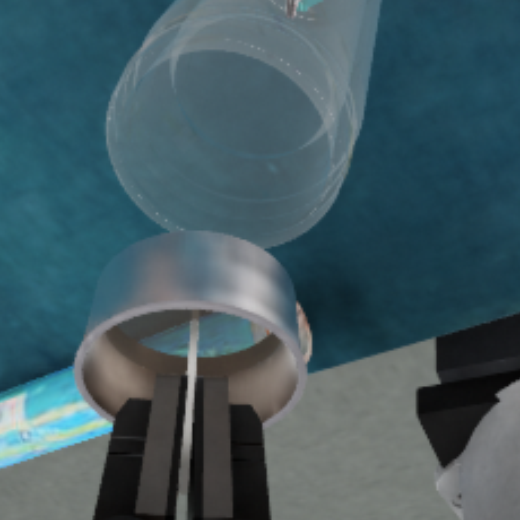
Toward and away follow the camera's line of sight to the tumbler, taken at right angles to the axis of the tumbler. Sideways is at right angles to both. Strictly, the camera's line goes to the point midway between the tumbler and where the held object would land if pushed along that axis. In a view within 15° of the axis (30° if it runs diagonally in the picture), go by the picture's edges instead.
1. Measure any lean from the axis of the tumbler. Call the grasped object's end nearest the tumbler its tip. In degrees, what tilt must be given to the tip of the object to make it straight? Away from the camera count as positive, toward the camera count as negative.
+5°
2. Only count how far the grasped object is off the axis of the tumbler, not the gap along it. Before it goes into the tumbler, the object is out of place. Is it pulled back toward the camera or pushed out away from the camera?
Pushed out
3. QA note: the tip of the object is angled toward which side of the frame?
Left
